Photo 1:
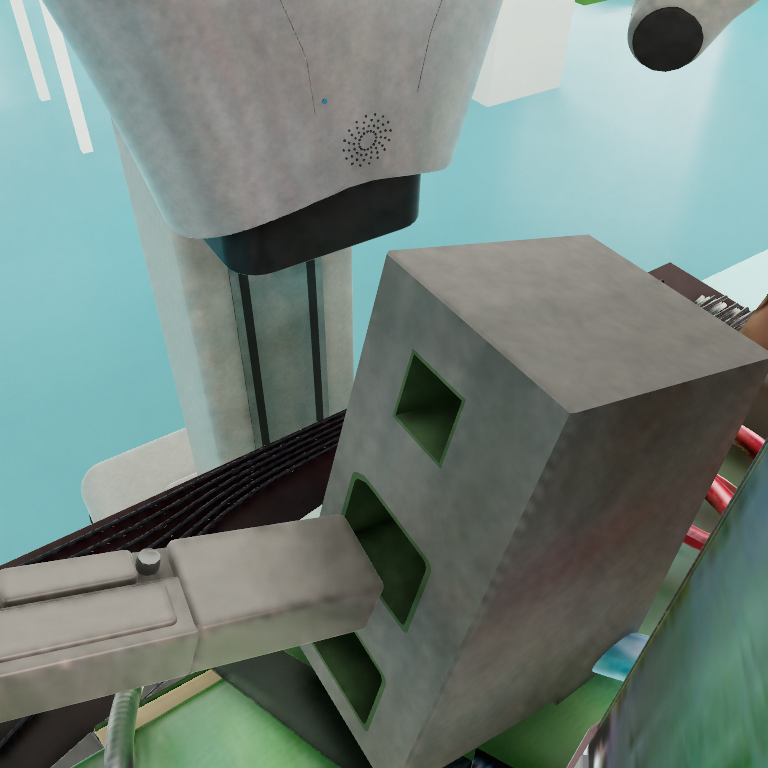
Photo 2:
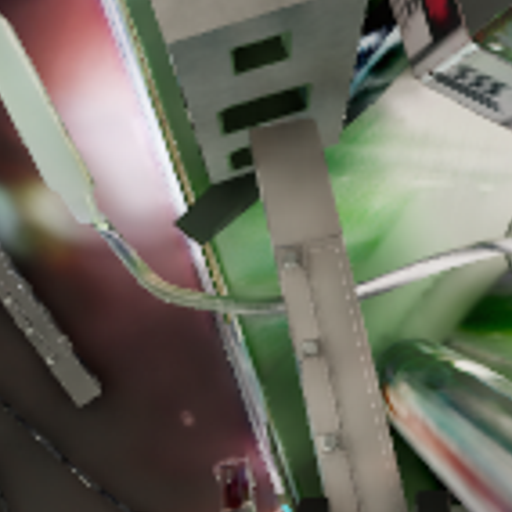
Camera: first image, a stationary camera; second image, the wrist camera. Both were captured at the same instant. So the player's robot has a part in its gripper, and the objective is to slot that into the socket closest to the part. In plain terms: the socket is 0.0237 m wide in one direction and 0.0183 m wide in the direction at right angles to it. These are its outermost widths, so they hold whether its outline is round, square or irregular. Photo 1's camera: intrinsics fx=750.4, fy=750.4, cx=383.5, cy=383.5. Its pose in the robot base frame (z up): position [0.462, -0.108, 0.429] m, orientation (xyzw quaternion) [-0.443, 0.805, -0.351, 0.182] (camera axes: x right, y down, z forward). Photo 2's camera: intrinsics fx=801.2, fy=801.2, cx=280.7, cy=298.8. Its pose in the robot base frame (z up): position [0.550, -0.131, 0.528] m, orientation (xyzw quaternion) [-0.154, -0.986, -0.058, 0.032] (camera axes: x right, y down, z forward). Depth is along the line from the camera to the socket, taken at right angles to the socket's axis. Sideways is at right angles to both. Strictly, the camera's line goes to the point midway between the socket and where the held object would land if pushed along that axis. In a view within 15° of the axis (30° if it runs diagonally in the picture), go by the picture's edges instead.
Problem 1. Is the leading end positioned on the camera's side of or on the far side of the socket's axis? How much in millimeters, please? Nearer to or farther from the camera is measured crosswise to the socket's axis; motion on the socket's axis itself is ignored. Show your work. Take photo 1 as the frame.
Photo 1: leading end at [356, 569], socket at [380, 548]
Photo 2: leading end at [282, 131], socket at [264, 109]
Let g be the gap along the axis, d the offset away from photo 1's camera, and s the offset downward in photo 1
s ≈ 2.1 mm
In photo 1 it looks 5.3 mm out along the axis: 0.86 g + 0.51 d = 5.3
In photo 2 it looks 2.5 mm across the axis (right is positive): -0.62 d + 0.78 s = 2.5
Solving: g = 7.0 mm, d = -1.4 mm
Answer: Camera's side, 1.4 mm

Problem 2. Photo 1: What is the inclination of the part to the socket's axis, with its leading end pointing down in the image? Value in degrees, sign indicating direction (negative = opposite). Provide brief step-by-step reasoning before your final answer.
Leading end at [356, 569]
50 mm back along its center line: [58, 629]
If it were straight, that would be at [66, 676]
The difference has a component of 46.4 px up in the image
At about 7.1 px/mm, that's 46.4 / 7.1 = 6.5 mm
Its tail end leans asin(6.5 / 50) = 7° that way, so its leading end points down in the image
Answer: 7
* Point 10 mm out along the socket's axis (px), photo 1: [335, 564]
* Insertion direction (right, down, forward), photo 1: [0.81, -0.17, 0.57]
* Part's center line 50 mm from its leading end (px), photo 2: [322, 311]
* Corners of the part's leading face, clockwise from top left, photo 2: [247, 128], [316, 114], [314, 133], [250, 146]
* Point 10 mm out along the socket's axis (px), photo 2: [276, 144]
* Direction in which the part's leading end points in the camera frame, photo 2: [-0.20, -0.96, 0.21]
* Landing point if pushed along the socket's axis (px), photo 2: [273, 106]
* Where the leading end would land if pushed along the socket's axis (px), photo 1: [387, 557]
